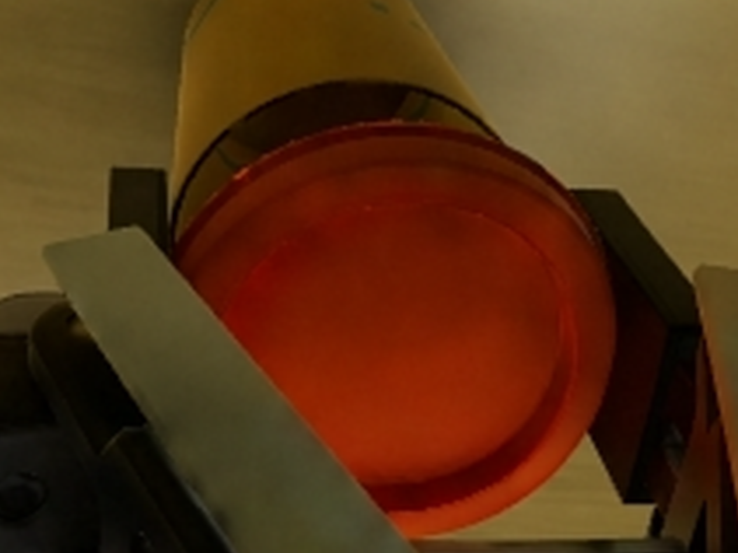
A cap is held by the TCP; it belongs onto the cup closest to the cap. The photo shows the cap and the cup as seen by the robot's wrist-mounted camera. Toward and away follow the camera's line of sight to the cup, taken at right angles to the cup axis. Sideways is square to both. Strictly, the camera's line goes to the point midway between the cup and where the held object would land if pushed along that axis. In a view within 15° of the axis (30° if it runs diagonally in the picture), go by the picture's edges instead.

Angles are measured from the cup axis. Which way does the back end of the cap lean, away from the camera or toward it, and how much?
Toward the camera, 3 degrees.
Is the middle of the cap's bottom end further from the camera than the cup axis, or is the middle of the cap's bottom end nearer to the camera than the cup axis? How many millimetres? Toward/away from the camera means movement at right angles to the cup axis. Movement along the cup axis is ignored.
Further, 0.3 mm
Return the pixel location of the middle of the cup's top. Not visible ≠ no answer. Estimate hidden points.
(354, 242)
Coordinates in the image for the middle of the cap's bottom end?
(385, 333)
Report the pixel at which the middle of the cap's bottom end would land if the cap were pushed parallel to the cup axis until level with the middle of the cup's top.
(353, 244)
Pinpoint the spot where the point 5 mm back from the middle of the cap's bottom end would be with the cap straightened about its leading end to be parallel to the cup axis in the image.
(394, 359)
